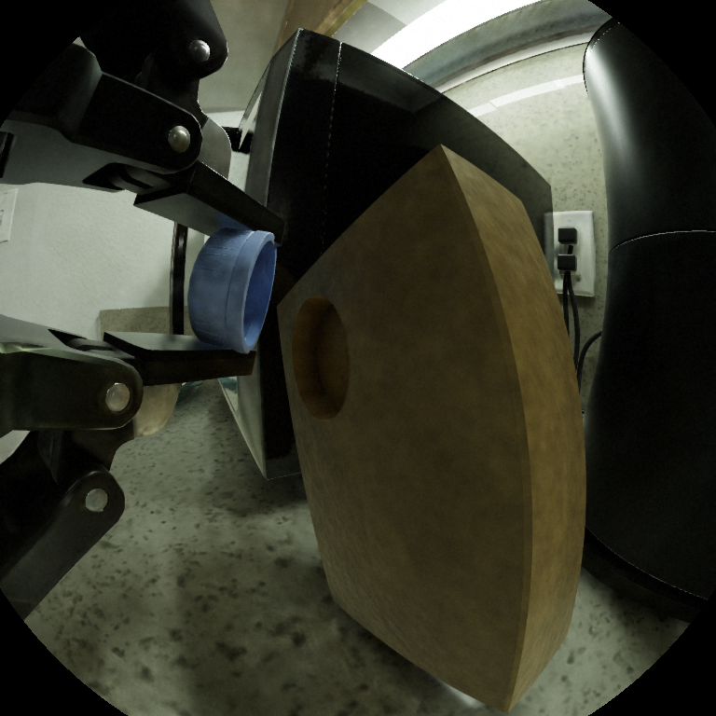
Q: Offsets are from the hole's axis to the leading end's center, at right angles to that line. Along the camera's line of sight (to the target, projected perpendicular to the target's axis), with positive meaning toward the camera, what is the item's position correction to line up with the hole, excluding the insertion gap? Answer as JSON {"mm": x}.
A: {"mm": 2.1}
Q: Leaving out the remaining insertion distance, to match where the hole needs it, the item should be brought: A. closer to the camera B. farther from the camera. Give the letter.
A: A
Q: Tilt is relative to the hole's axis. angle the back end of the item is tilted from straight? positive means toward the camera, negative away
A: -26°
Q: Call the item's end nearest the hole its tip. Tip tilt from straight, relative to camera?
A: 26° toward the camera.
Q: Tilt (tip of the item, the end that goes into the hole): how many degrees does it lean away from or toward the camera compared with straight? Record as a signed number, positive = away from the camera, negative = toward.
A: -26°
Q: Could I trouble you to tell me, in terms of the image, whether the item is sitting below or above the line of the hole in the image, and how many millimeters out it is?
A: Above, 17.7 mm
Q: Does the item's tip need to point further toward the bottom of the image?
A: No
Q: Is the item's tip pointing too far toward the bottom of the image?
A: Yes
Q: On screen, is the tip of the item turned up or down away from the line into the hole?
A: down
